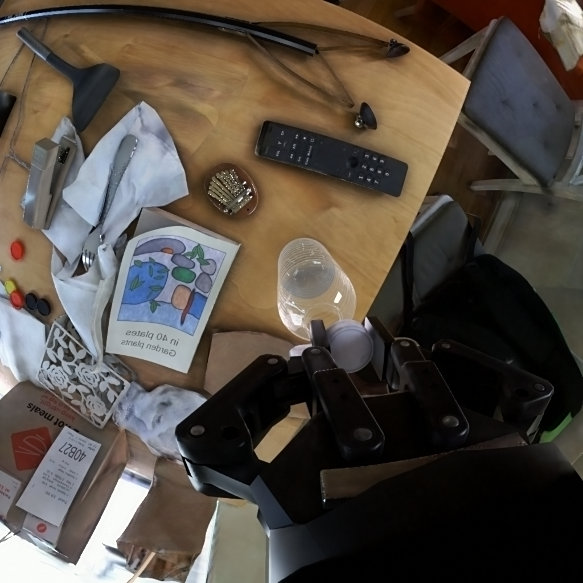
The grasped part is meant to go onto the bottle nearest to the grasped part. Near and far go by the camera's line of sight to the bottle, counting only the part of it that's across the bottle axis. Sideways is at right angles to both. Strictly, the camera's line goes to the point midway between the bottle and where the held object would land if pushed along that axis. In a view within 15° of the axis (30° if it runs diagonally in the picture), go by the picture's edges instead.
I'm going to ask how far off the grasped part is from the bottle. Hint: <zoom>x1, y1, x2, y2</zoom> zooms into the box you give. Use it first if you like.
<zoom>280, 280, 390, 390</zoom>
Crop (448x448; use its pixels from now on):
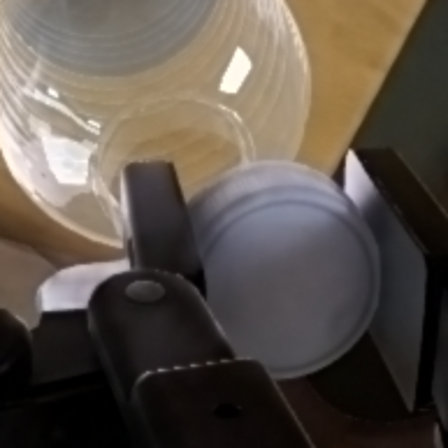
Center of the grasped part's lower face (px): [266, 259]
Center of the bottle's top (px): [175, 172]
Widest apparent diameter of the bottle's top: 167 px
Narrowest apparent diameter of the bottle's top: 150 px
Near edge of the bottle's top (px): [147, 98]
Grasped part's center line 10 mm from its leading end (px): [280, 283]
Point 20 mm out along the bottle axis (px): [192, 227]
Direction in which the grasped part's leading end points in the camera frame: [-0.01, -0.15, 0.99]
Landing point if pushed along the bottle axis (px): [223, 156]
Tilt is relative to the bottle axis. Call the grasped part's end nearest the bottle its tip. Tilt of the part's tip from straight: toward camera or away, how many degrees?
Away, 10°
